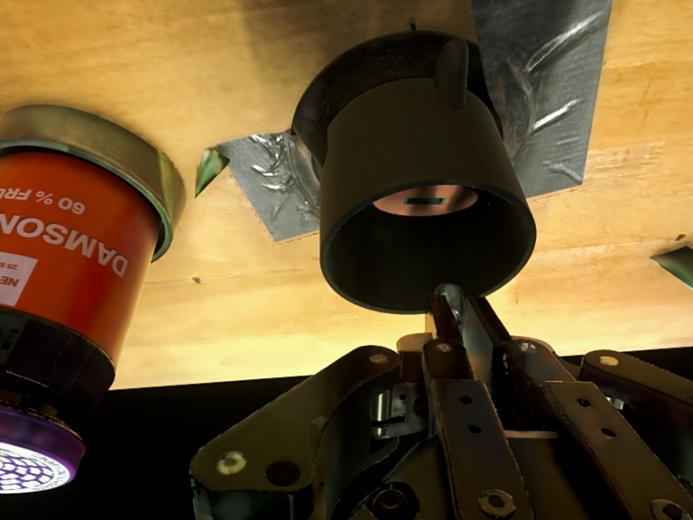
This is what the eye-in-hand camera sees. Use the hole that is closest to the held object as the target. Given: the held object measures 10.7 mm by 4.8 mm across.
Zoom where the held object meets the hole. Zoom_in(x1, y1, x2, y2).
zoom_in(380, 180, 540, 340)
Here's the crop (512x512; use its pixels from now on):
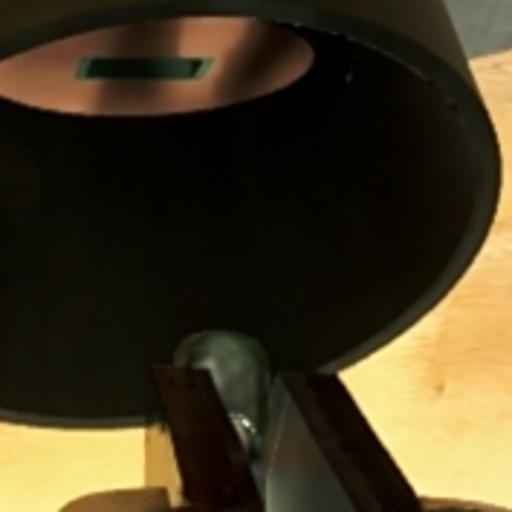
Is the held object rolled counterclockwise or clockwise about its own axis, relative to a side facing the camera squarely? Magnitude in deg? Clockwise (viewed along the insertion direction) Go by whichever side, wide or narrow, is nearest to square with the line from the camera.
Clockwise, 34 degrees
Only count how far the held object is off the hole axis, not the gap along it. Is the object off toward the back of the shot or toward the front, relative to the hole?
Toward the front
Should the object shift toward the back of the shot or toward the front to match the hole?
Toward the back
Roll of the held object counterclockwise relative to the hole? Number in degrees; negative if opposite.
-22
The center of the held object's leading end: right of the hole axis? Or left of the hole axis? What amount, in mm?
Right, 8 mm
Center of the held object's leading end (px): x=220, y=333
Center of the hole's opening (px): x=143, y=68
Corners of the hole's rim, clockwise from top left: x=91, y=58, x=205, y=58, x=192, y=78, x=83, y=78
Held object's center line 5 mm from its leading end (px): x=221, y=375
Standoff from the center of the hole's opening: 34 mm
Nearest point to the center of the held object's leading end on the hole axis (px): x=149, y=338
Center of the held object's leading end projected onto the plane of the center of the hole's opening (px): x=210, y=57
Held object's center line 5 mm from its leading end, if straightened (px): x=221, y=375
